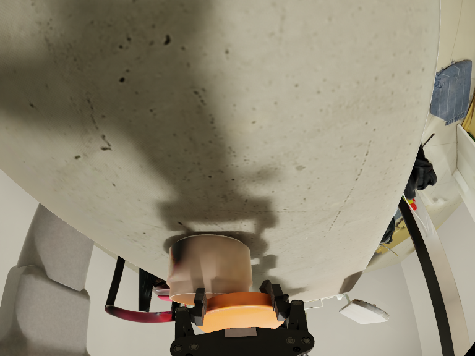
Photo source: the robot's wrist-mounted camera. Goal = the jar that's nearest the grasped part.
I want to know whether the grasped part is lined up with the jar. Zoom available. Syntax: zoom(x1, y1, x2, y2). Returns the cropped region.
zoom(150, 106, 400, 356)
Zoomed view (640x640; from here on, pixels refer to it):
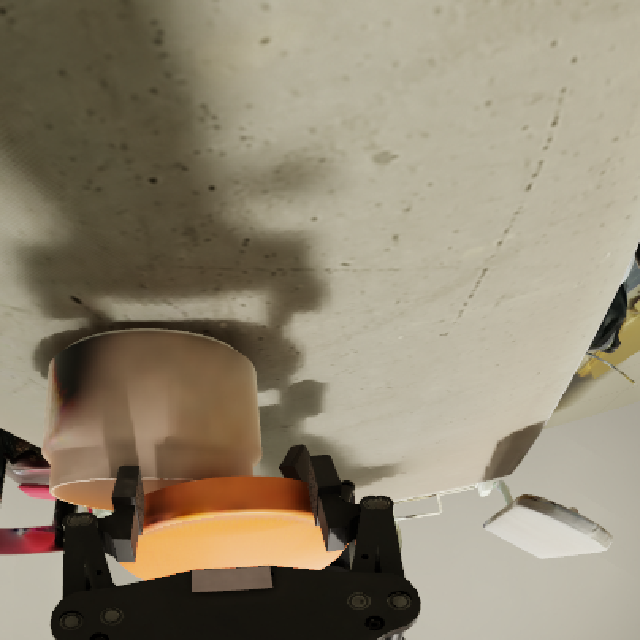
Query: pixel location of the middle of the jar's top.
(152, 498)
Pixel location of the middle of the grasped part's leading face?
(230, 528)
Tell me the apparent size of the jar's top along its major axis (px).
206 px
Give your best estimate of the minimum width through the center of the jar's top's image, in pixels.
35 px
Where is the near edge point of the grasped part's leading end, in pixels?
(236, 476)
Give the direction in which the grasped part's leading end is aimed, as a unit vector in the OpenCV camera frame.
[-0.06, -0.55, 0.83]
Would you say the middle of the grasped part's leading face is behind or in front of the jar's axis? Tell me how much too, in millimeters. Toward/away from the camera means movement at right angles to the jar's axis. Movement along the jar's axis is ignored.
Hard to tell from this view: somewhere between 9 mm in front and 7 mm behind. I'd look again from closer, or from another side.
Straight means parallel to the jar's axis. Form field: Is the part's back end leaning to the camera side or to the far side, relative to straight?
The back end leans 16° to the camera side.
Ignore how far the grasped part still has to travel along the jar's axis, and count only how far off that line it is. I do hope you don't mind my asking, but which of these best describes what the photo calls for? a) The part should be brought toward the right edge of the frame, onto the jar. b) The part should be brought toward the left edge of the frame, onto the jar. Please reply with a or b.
b
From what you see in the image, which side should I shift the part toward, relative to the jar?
The left
